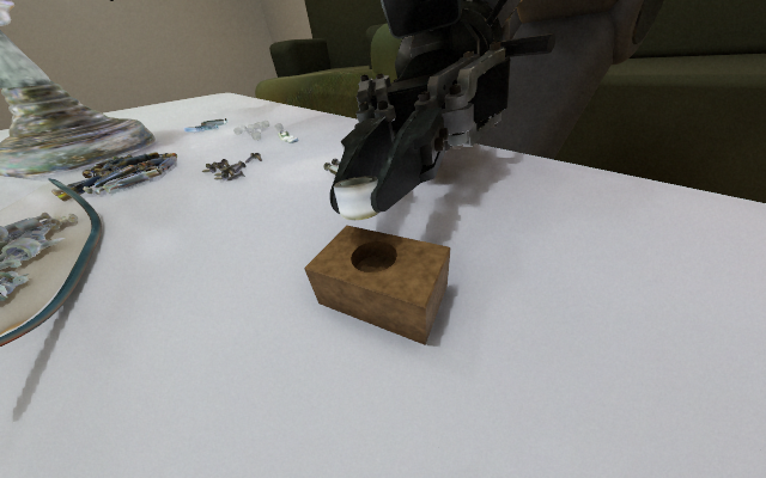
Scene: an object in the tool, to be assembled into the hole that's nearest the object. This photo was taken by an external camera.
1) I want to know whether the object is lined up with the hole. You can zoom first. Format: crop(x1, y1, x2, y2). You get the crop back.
crop(310, 150, 460, 300)
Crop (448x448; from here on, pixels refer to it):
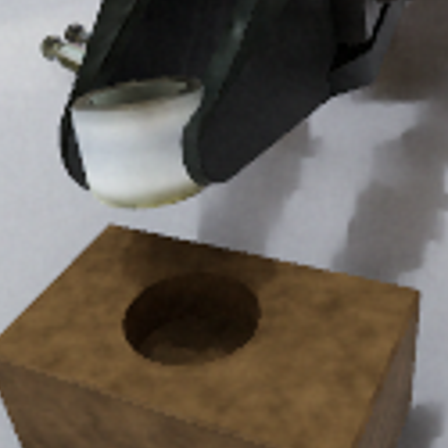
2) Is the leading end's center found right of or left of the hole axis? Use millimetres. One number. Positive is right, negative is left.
-1.6
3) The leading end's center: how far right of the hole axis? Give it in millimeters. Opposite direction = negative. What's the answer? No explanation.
-1.6
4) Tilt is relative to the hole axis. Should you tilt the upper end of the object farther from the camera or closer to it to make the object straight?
closer
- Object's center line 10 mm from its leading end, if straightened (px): [142, 114]
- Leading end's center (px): [156, 192]
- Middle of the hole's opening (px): [191, 315]
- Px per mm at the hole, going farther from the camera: 5.7
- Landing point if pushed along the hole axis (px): [169, 267]
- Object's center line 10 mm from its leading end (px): [140, 107]
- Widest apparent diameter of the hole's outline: 139 px
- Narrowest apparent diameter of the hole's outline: 92 px
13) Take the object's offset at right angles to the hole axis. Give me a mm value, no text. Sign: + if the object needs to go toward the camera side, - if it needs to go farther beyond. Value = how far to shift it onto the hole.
9.7
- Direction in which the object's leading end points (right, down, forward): [0.14, 0.90, 0.42]
